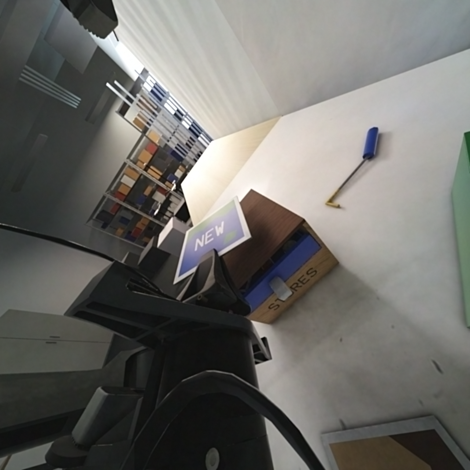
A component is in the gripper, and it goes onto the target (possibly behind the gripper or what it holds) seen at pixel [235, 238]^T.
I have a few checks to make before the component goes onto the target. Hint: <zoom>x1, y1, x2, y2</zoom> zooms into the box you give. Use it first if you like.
<zoom>140, 180, 400, 440</zoom>
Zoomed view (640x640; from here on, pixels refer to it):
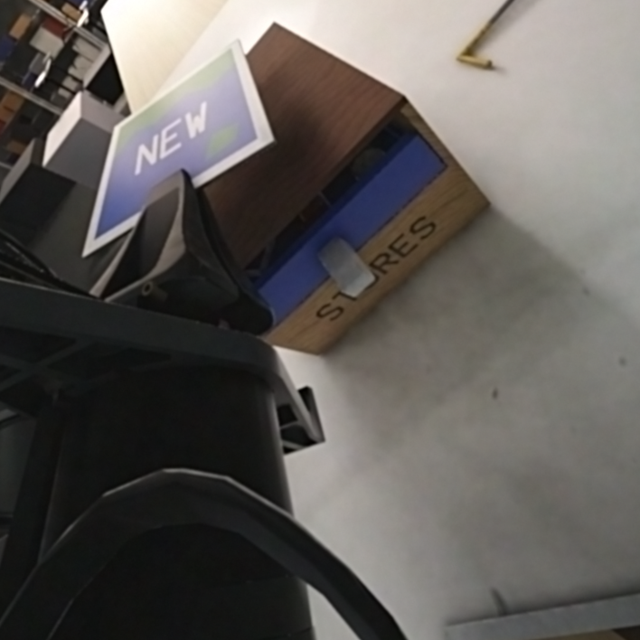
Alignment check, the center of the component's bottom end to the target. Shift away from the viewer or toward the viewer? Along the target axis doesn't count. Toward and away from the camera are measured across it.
Away
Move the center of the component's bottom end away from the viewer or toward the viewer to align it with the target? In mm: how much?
5.3 mm away
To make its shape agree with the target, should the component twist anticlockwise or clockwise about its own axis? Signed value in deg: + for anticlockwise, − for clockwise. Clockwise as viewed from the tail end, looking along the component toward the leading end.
12
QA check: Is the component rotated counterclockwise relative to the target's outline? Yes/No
No
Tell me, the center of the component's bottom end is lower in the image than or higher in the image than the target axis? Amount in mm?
15.2 mm lower
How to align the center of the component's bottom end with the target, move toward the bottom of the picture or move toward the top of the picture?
Up
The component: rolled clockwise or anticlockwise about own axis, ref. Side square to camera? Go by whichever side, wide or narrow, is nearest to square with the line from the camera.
Clockwise
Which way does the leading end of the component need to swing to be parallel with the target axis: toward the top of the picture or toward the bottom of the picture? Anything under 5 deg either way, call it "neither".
Up
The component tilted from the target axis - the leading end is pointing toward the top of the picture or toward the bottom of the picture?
Down
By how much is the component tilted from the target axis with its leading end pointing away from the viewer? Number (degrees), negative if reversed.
1
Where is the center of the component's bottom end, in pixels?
(174, 134)
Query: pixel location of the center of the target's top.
(235, 144)
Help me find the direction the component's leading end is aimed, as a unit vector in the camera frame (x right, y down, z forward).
[0.57, 0.62, 0.55]
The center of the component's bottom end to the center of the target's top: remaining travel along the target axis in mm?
44.7 mm
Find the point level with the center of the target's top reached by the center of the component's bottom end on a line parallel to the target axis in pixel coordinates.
(227, 166)
